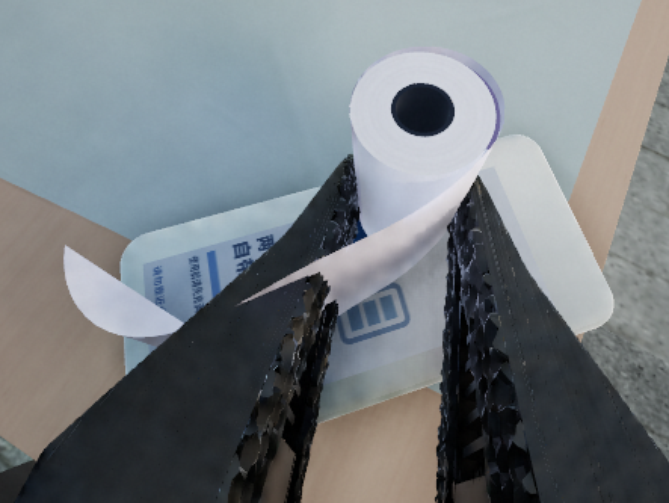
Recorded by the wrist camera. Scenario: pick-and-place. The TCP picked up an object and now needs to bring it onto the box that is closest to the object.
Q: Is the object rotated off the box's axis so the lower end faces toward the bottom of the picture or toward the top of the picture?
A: Down
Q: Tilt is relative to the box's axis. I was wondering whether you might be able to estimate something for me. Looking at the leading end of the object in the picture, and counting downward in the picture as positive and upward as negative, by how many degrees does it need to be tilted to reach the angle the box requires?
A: -4.0°
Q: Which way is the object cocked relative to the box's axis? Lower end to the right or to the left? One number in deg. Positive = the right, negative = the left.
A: 1.3
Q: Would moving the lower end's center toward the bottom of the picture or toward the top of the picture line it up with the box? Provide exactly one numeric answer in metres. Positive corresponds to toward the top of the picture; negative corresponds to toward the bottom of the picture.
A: -0.0016
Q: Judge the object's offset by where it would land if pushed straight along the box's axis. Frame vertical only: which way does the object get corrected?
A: Toward the bottom
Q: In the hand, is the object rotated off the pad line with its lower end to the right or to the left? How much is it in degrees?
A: Left, 0.1°
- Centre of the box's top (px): (365, 277)
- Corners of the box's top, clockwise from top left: (118, 240), (532, 129), (625, 316), (129, 486)
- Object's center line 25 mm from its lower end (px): (332, 243)
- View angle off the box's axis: 6.1°
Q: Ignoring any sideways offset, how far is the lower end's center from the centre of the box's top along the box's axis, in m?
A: Can't tell exactly from nearly end-on: about 0.0020 to 0.0160 m. A look from the side would help.
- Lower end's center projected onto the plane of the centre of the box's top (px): (341, 271)
